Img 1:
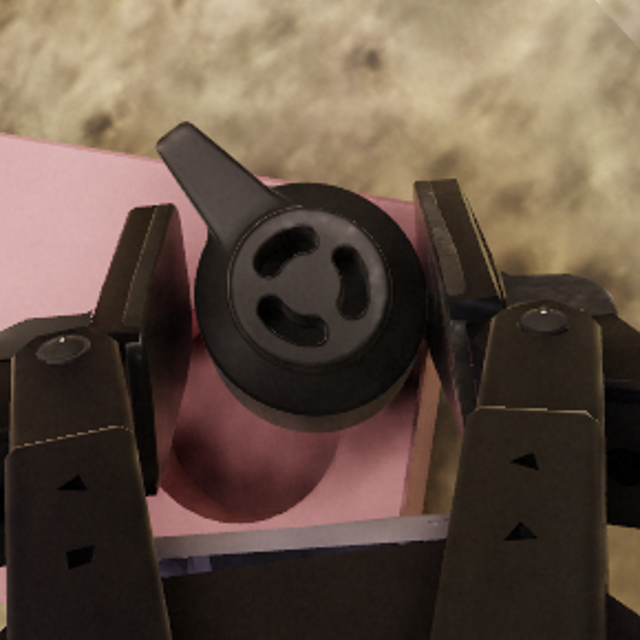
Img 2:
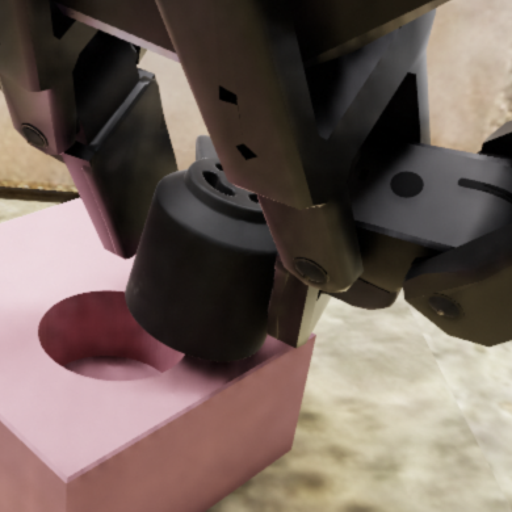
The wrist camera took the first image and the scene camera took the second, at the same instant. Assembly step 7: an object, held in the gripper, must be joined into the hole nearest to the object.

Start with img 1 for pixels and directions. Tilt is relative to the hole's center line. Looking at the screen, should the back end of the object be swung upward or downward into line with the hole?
downward

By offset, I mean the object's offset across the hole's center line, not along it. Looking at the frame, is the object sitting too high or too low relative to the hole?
Too high

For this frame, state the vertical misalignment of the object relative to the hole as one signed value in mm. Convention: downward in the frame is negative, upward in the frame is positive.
+11.5 mm

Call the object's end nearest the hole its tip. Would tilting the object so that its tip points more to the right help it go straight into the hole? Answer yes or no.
yes

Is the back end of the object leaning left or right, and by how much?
Right, 10°

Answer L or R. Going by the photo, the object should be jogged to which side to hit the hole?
L

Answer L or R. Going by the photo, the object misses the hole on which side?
R
